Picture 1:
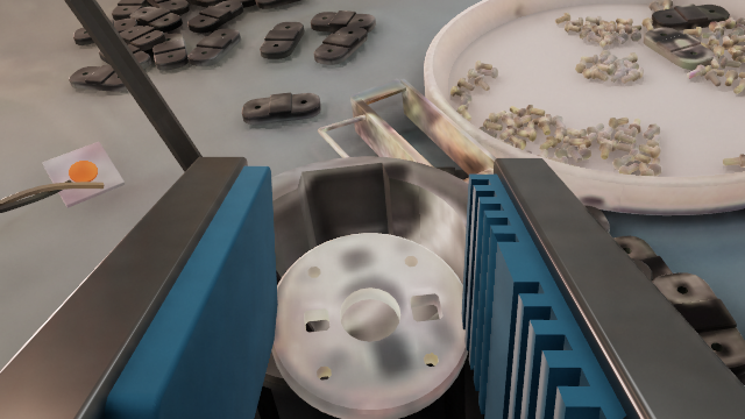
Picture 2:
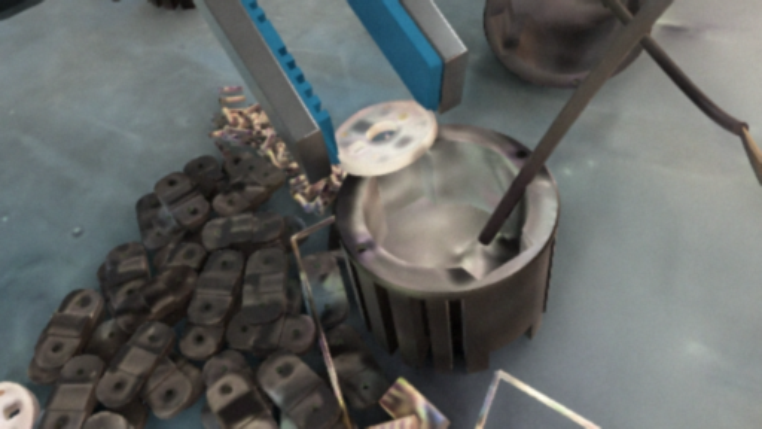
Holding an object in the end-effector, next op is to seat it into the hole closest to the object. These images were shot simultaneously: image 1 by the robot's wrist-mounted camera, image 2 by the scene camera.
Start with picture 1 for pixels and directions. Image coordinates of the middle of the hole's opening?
(347, 250)
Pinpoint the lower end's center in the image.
(370, 324)
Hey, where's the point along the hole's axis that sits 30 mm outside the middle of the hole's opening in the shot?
(320, 80)
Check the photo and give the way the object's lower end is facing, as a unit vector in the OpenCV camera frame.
[0.00, 0.62, 0.79]
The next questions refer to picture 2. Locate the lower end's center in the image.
(384, 140)
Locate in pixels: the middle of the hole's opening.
(444, 199)
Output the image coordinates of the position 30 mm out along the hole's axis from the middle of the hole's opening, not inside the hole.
(436, 97)
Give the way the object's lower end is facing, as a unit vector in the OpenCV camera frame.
[0.30, 0.71, 0.64]
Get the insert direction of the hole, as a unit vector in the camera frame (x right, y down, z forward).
[0.12, 0.63, 0.76]
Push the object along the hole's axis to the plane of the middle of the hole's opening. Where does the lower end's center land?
(387, 155)
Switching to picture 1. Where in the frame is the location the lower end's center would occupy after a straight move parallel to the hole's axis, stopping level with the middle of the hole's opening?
(373, 350)
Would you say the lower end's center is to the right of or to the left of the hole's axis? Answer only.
Right
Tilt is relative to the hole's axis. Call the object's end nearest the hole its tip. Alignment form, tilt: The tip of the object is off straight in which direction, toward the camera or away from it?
The tip is off straight by 12.7° away from the camera.
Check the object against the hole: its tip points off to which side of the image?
Left
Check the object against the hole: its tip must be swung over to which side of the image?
Right
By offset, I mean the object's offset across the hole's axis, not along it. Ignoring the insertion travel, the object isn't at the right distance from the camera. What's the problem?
It's too close to the camera.
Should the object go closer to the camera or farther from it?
Farther
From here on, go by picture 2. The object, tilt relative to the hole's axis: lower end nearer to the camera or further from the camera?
Nearer
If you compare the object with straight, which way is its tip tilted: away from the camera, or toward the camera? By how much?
Toward the camera, 9.0 degrees
